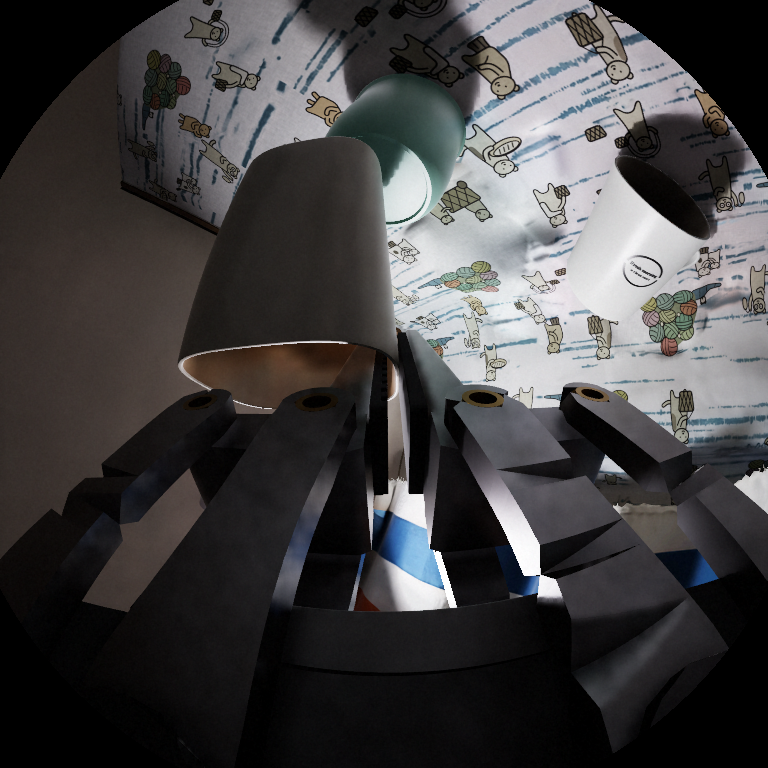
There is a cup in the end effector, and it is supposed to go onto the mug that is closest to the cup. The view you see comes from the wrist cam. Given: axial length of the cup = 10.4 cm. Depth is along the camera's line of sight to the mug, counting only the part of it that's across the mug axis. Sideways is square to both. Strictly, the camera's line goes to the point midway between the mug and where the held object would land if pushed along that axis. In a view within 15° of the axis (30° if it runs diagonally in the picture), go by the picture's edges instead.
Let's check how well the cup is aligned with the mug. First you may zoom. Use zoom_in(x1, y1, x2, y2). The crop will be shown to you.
zoom_in(80, 20, 470, 410)
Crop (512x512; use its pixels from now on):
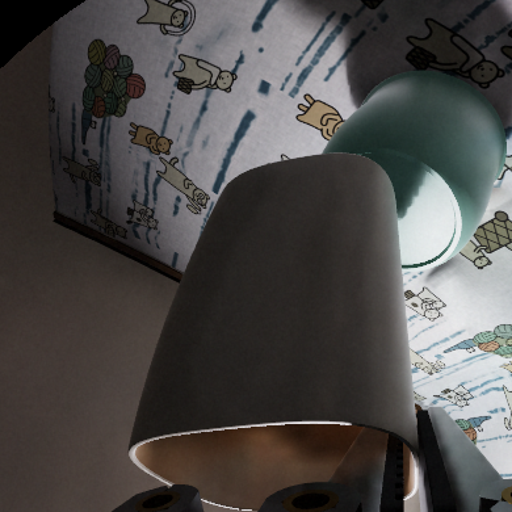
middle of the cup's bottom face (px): (312, 225)
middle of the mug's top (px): (386, 215)
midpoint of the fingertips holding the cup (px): (410, 446)
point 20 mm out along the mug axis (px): (371, 243)
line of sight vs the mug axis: 39°
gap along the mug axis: 22 mm
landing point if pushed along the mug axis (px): (333, 196)
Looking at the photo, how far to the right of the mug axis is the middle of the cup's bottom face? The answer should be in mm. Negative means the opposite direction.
-24
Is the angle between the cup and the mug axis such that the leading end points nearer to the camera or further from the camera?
further
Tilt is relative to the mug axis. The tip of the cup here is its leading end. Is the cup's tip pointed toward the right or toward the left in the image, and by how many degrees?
Toward the left, 15°
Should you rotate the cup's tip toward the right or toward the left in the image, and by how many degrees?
Toward the right, 15°
